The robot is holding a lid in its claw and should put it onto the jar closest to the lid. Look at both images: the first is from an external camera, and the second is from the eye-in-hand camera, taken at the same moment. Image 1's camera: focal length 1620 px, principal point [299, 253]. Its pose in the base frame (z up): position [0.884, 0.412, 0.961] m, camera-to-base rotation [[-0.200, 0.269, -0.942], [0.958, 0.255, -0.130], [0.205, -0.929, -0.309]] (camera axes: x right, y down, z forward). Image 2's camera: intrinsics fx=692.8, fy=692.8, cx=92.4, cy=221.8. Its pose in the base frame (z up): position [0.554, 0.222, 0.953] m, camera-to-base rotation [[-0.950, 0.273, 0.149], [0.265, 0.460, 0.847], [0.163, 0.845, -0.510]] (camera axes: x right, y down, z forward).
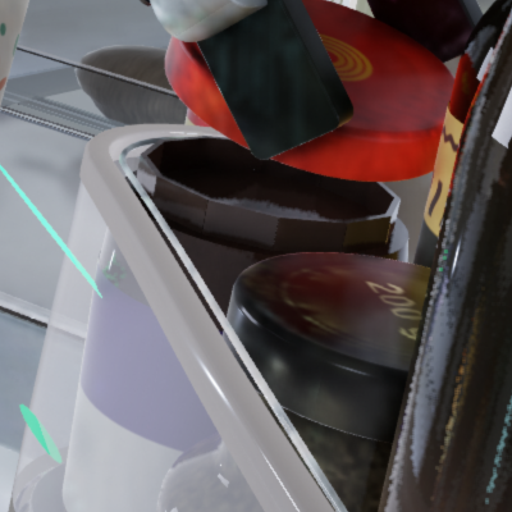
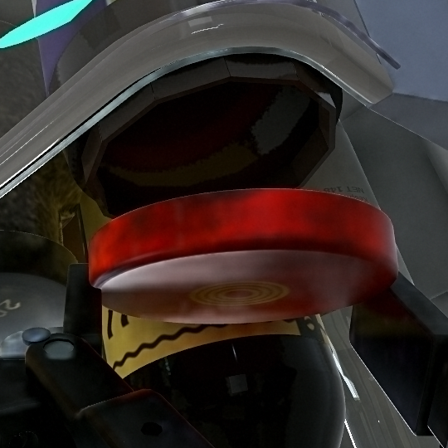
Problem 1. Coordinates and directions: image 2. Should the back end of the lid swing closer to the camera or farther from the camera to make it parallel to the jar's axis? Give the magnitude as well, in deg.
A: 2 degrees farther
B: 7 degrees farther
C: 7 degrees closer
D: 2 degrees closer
C
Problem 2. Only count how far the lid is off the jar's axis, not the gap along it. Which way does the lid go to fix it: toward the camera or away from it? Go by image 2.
Toward the camera, 4.4 mm.
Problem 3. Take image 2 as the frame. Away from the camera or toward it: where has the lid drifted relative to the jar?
Away from it
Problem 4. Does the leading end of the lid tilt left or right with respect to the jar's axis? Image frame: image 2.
Right
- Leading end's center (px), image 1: [309, 100]
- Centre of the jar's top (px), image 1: [272, 175]
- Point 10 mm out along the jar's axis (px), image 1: [282, 131]
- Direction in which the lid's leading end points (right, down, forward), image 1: [-0.29, 0.81, 0.51]
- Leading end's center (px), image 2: [234, 245]
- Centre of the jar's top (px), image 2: [212, 167]
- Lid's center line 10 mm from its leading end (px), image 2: [238, 289]
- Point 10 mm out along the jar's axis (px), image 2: [223, 203]
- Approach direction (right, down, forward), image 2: [-0.16, -0.84, 0.51]
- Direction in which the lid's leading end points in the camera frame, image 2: [0.00, -0.94, 0.35]
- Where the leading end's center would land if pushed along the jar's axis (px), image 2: [213, 177]
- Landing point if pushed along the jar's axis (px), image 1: [292, 180]
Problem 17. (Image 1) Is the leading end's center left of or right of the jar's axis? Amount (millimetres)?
4.3 mm right
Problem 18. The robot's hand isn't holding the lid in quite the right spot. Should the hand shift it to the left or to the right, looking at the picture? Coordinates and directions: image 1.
It should shift it to the left.
